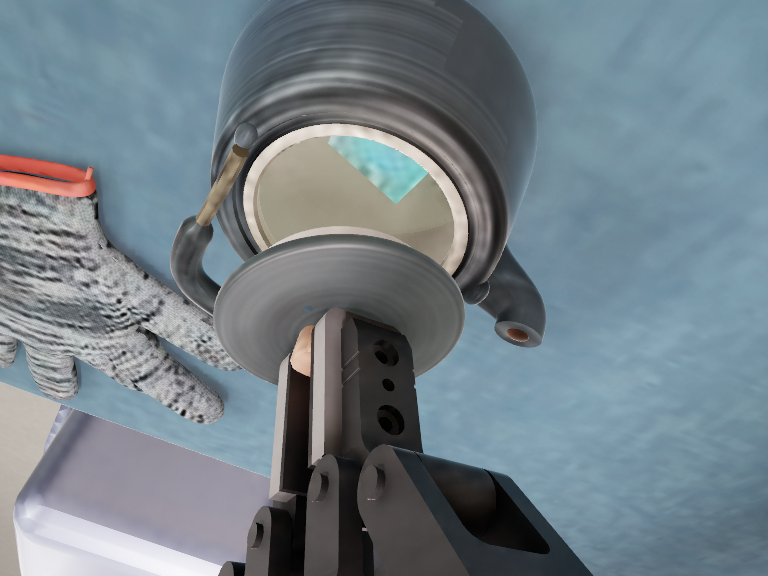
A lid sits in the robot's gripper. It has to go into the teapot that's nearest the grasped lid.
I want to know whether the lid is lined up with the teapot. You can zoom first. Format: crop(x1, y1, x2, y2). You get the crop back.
crop(160, 60, 560, 460)
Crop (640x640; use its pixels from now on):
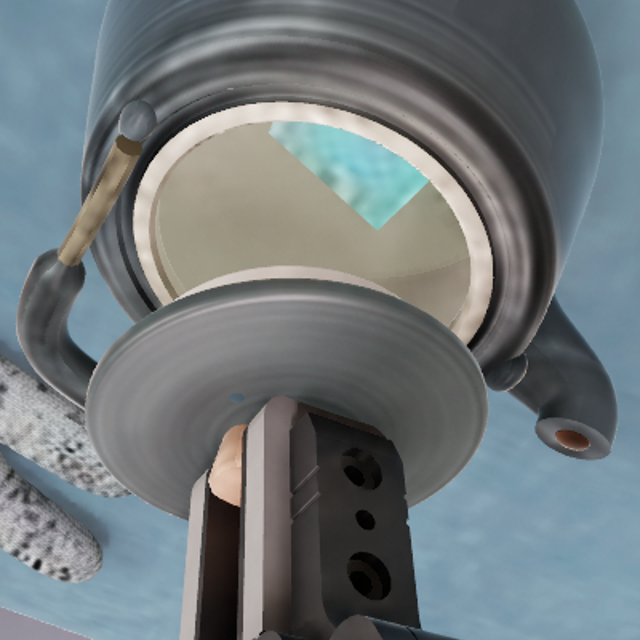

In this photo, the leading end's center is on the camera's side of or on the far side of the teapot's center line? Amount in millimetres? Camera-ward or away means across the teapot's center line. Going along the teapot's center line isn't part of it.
far side, 11.3 mm

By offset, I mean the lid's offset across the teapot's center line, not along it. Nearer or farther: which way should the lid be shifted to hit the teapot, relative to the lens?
Nearer

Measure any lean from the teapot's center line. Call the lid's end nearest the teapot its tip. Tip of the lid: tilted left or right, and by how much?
Left by 14°

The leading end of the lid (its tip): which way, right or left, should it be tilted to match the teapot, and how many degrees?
Right, 14°

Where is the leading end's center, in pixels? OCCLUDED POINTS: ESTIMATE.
(289, 371)

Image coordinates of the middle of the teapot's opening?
(309, 267)

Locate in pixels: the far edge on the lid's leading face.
(259, 456)

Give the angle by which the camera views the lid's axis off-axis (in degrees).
50°

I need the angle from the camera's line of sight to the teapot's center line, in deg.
41°

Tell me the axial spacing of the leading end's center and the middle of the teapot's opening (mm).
12.8 mm

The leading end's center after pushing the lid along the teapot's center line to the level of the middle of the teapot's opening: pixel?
(306, 319)
